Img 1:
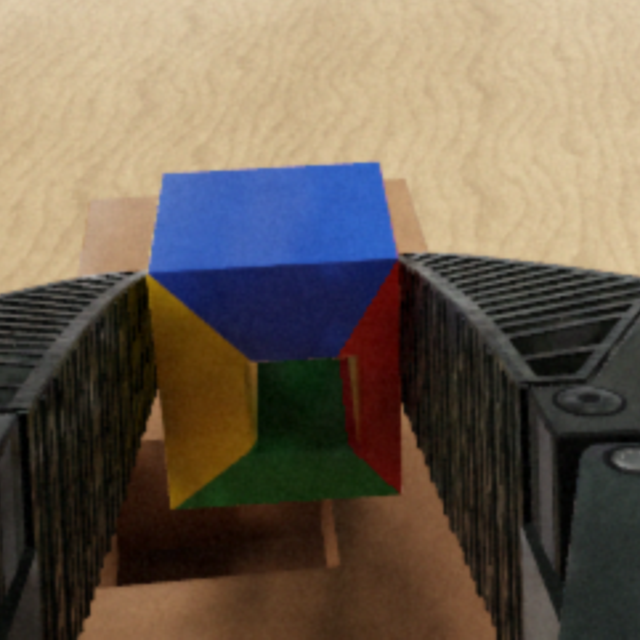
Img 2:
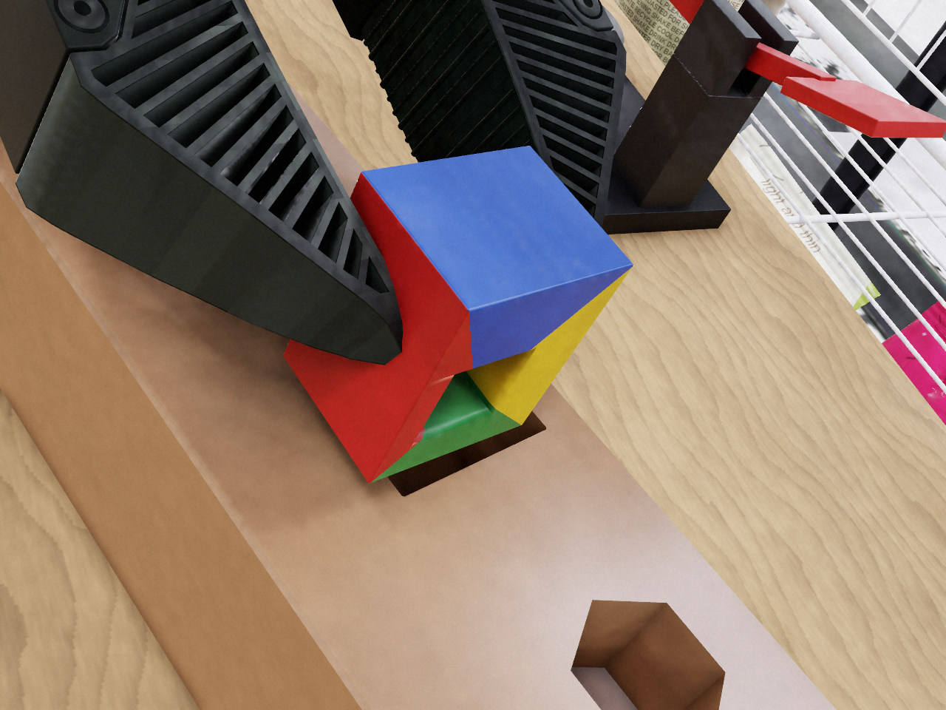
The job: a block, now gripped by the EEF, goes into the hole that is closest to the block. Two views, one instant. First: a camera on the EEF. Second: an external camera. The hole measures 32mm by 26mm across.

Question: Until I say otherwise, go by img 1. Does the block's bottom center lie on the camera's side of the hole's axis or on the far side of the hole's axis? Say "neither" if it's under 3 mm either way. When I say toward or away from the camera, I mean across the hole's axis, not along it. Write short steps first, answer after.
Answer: Img 1: bottom at [285, 438], hole at [215, 500]
Img 2: bottom at [405, 391], hole at [430, 400]
Let g be the gap along the axis, d the offset away from img 1's camera, and s the offset to the right in img 1
s ≈ 10.1 mm
In img 1 it looks 6.8 mm out along the axis: 0.71 g + 0.7 d - 0.03 s = 6.8
In img 2 it looks -0.6 mm out along the axis: 0.71 g - 0.36 d - 0.61 s = -0.6
Solving: g = 8.6 mm, d = 1.5 mm
Final answer: neither

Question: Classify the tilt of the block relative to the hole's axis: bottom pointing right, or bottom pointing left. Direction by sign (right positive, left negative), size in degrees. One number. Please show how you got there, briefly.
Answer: Bottom at [285, 438]
30 mm back along its center line: [274, 252]
If it were straight, that would be at [277, 255]
The difference has a component of 3.2 px left
At about 7.73 px/mm, that's 3.2 / 7.73 = 0.4 mm
Its upper end leans asin(0.4 / 30) = 1° that way, so its bottom points right
Final answer: 1

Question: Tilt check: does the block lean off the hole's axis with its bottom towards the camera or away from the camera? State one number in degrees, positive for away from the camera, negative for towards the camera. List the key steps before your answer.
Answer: If it were straight, the block would be seen about 48° from end-on
It's seen about 49° from end-on
Its upper end leans 49 - 48 = 1° away from the camera, so its bottom points towards the camera
Final answer: -1

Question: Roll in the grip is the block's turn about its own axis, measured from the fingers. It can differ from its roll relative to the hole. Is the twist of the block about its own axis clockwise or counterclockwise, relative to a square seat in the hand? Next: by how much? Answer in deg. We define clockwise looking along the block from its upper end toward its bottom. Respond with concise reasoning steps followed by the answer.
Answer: Across its bottom, its midline runs from [176, 445] to [392, 432]
Square in the fingers, that would run from [176, 446] to [392, 431]
So it's rolled about 0°
Final answer: 0 degrees

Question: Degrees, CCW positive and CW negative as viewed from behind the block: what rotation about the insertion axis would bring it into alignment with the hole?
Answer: 3°

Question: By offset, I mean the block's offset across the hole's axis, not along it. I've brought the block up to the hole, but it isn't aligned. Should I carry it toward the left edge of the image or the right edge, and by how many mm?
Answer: The left edge, 10.1 mm

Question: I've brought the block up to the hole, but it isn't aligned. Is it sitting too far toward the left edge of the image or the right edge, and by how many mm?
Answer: The right edge, 10.1 mm
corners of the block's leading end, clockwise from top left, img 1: [182, 388], [384, 376], [402, 496], [170, 511]
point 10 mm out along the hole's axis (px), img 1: [211, 444]
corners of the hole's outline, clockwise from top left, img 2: [306, 371], [454, 319], [547, 428], [403, 497]
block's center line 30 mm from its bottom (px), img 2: [484, 251]
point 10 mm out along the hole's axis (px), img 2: [452, 360]
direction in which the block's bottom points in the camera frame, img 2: [-0.39, 0.64, 0.67]
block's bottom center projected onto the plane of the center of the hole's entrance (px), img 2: [387, 426]
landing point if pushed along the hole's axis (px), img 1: [287, 487]
